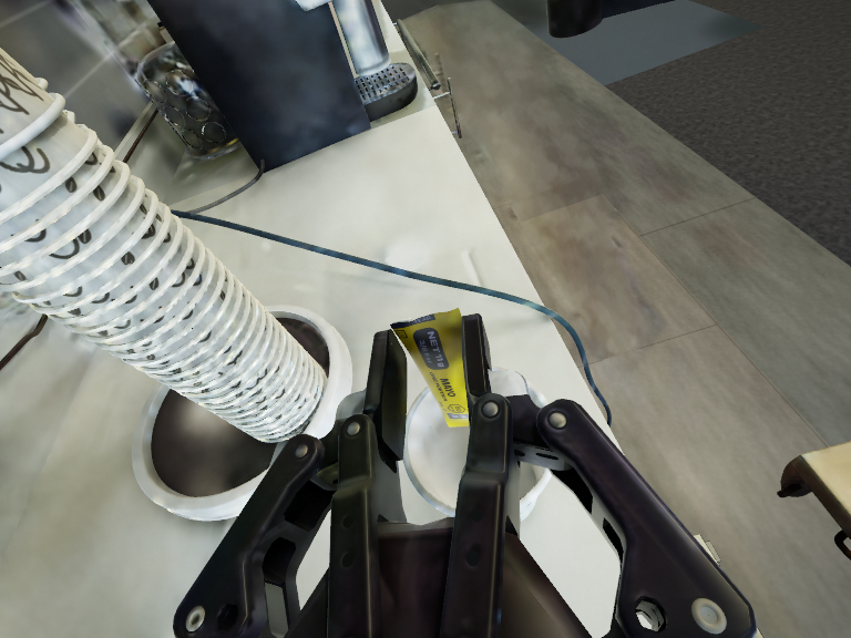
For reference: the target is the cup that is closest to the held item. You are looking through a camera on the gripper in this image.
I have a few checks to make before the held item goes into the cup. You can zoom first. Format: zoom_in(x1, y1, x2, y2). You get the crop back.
zoom_in(320, 290, 610, 580)
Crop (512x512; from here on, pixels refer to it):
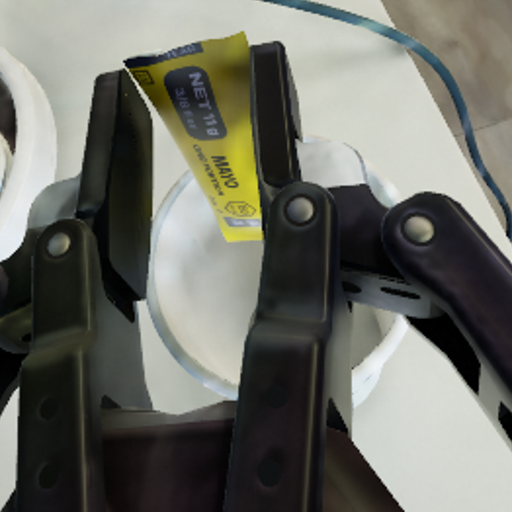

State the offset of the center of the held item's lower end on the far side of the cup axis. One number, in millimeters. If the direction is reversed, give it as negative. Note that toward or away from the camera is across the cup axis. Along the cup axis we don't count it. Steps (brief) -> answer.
Leading end at (271, 239), cup at (274, 252)
Gap along the axis ≈ 0.8 mm
Pushed straight in, it lands at (271, 239)
Its miss has a component of 12.5 px away from the camera
Scale that way ≈ 2.99 px/mm
Offset = 12.5 / 2.99 = 4.2 mm
Answer: 4.2

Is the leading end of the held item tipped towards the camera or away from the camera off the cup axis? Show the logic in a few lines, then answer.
If it were straight, the held item would be seen about 24° from end-on
It's seen about 27° from end-on
Its upper end leans 27 - 24 = 3° away from the camera, so its leading end points towards the camera
Answer: towards

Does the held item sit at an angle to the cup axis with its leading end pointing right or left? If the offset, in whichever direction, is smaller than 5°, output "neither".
neither
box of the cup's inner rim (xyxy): [153, 139, 408, 392]
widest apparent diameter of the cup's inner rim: 258 px
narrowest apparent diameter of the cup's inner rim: 249 px
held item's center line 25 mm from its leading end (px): (254, 202)
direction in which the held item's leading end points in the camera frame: [0.29, 0.63, 0.72]
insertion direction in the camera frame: [0.26, 0.59, 0.76]
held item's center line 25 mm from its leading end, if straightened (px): (257, 206)
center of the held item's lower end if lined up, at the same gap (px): (274, 251)
